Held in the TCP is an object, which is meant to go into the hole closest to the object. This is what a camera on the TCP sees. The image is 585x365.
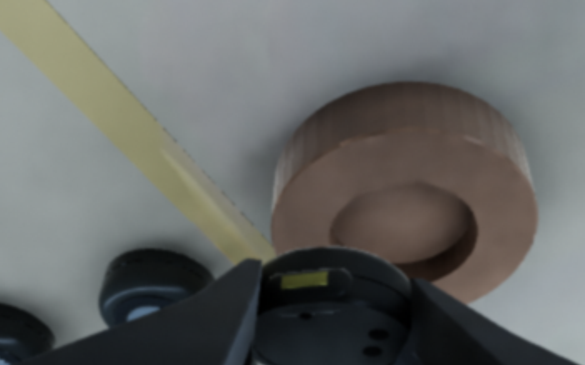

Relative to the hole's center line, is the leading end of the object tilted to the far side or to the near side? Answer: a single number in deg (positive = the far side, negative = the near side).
-9
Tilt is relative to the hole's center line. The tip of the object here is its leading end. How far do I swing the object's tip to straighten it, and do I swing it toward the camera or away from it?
9°, away from the camera
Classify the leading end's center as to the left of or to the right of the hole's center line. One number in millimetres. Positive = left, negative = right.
13.8
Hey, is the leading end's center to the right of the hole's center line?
no
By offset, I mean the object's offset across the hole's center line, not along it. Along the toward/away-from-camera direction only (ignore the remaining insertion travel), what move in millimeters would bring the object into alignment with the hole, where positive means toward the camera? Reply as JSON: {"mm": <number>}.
{"mm": -15.9}
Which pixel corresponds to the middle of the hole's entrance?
(402, 238)
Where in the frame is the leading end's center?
(331, 281)
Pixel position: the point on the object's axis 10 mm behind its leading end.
(328, 331)
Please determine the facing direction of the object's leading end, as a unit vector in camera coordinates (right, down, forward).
[0.06, -0.87, 0.48]
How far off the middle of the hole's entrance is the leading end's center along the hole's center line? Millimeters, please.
25.7 mm
